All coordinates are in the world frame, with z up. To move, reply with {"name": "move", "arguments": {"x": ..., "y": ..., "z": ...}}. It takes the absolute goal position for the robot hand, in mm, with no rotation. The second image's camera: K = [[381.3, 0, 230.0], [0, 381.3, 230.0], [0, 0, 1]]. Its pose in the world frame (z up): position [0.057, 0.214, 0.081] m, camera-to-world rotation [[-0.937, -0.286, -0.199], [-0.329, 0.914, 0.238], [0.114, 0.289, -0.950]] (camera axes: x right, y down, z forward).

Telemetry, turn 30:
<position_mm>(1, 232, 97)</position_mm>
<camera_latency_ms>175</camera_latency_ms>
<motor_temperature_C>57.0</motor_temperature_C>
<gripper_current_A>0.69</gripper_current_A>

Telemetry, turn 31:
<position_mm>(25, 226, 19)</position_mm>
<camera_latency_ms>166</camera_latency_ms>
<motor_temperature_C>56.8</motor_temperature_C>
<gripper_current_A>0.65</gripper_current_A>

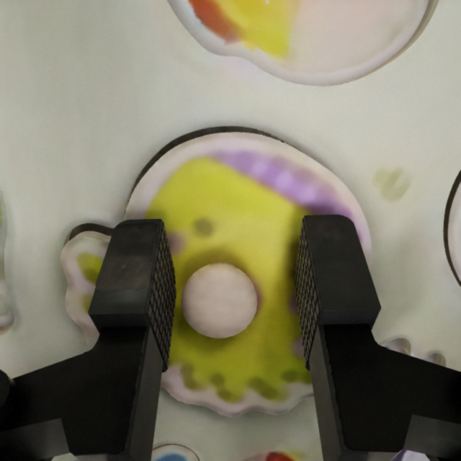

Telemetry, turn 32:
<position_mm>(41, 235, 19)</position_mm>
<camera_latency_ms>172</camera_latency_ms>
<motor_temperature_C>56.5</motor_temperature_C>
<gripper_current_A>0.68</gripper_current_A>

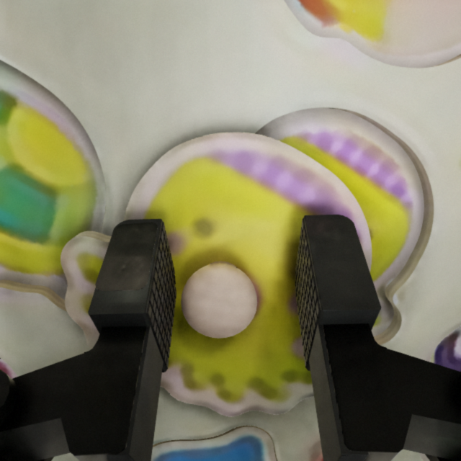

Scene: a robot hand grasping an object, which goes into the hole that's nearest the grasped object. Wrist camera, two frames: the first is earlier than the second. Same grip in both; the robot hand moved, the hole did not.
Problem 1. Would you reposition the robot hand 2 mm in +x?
{"name": "move", "arguments": {"x": 43, "y": 235, "z": 19}}
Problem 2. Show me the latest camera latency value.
172 ms
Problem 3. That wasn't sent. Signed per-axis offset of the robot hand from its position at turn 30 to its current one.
(40, 3, -78)
